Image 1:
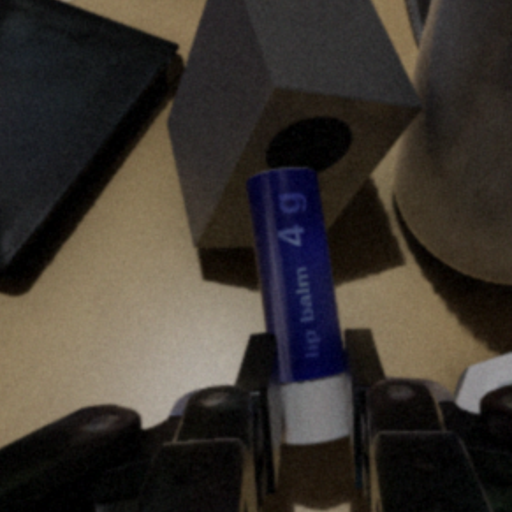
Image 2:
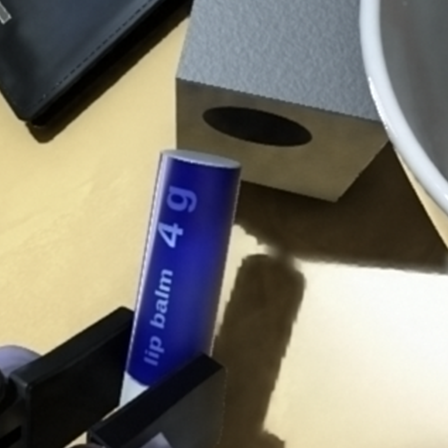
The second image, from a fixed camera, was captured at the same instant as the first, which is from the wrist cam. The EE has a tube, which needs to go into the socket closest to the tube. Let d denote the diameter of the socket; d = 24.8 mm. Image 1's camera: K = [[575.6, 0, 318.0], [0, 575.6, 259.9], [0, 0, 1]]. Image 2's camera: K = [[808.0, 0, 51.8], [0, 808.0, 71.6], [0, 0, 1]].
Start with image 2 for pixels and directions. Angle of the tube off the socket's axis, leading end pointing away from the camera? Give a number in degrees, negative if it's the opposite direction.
-22

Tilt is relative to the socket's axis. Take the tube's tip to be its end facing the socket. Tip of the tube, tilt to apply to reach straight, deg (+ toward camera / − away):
-22°

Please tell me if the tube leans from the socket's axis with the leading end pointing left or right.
Left

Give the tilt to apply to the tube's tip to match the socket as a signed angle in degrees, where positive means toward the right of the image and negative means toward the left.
+3°

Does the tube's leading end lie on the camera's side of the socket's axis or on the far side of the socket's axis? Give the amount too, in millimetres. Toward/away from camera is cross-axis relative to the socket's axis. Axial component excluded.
1.8 mm to the far side

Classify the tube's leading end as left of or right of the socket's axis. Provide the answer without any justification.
Left
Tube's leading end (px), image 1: (281, 177)
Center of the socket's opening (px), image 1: (309, 148)
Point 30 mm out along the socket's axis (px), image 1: (341, 239)
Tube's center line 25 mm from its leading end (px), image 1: (294, 270)
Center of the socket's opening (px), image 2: (256, 127)
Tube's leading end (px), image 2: (201, 156)
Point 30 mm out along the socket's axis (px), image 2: (229, 255)
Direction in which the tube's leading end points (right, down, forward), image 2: [0.15, -0.99, -0.04]
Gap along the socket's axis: 9.3 mm
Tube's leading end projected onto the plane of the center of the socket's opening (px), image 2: (210, 119)
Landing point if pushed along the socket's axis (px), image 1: (272, 150)
